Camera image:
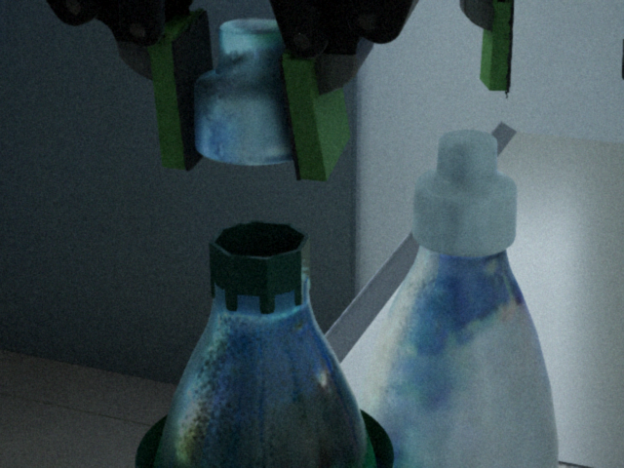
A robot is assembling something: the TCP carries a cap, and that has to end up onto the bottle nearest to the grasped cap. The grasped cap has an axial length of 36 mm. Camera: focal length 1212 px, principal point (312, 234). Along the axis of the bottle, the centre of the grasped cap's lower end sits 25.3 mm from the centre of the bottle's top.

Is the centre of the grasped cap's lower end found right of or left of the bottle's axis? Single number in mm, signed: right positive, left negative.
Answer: -0.6

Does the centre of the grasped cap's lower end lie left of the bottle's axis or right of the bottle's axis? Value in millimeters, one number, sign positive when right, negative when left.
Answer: -0.6

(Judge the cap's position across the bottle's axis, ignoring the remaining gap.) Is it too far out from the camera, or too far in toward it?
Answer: Too far out from the camera, 7.5 mm.

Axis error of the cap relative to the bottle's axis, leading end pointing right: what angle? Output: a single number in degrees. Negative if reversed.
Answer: -0.2

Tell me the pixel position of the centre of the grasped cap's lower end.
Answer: (255, 147)

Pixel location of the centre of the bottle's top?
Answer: (259, 239)

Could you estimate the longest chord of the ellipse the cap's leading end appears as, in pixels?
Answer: 120 px

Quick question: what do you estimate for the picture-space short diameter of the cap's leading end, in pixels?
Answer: 37 px

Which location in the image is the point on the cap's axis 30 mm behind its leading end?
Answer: (253, 44)

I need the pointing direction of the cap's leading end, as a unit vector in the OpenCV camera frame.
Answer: [0.00, 0.93, 0.37]

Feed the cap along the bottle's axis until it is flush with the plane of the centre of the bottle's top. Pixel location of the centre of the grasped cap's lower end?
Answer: (257, 229)

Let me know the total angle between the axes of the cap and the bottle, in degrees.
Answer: 1.0 degrees

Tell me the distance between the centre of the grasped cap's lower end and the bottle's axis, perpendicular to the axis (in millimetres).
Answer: 7.5 mm
